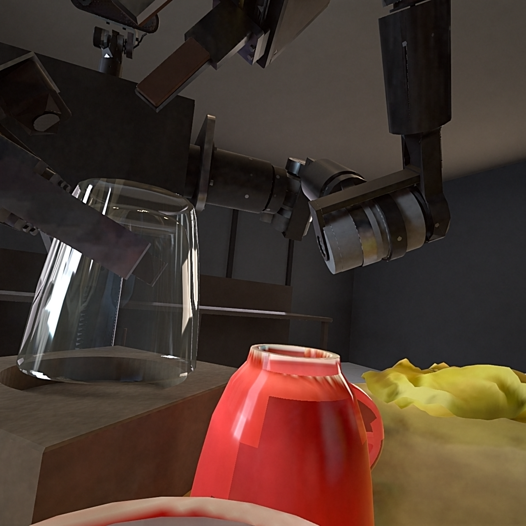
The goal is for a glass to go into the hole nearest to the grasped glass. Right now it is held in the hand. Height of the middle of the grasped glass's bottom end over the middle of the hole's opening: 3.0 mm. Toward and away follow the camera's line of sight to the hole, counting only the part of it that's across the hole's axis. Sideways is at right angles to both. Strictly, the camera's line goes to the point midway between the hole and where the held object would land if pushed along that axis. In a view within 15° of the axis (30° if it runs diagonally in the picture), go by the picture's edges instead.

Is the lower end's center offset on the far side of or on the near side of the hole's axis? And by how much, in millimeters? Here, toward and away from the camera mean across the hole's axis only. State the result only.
0 mm
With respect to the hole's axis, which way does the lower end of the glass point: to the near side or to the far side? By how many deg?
Near side, 1 degree
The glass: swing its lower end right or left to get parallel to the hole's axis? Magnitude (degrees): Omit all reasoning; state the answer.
0 degrees
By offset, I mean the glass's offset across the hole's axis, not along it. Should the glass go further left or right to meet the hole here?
left
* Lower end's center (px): (114, 365)
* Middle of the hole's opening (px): (102, 371)
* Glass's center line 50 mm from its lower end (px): (130, 258)
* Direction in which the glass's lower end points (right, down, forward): [-0.10, 0.99, -0.13]
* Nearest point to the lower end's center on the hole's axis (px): (103, 365)
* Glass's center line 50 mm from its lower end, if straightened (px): (129, 257)
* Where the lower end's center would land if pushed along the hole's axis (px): (113, 371)
